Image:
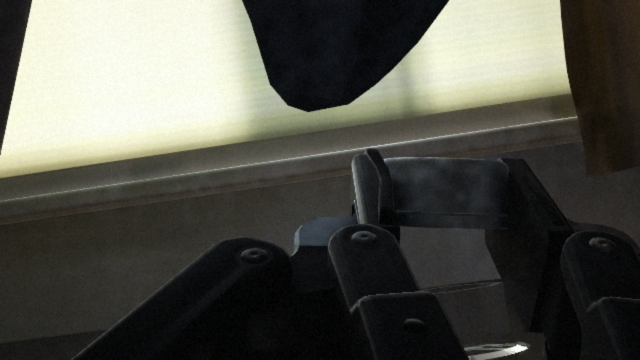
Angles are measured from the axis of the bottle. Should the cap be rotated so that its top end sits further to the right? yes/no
no
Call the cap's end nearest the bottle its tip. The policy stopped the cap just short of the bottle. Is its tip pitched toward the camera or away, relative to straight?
Its tip is pitched away from the camera.
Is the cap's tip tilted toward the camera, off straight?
No.
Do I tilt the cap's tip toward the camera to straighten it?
Yes.
